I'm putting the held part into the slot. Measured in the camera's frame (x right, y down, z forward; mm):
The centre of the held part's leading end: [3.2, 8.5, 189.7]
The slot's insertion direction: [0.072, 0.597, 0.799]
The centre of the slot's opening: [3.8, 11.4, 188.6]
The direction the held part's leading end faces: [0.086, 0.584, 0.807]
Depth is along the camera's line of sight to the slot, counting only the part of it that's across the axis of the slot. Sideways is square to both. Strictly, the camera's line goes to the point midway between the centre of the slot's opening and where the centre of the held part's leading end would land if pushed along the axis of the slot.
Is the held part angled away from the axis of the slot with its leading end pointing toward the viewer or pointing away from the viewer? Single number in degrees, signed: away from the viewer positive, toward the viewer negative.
1
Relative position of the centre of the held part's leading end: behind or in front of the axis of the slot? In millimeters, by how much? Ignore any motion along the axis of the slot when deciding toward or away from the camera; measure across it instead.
Behind, 3.0 mm
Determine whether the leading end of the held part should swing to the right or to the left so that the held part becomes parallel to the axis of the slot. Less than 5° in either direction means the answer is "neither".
neither
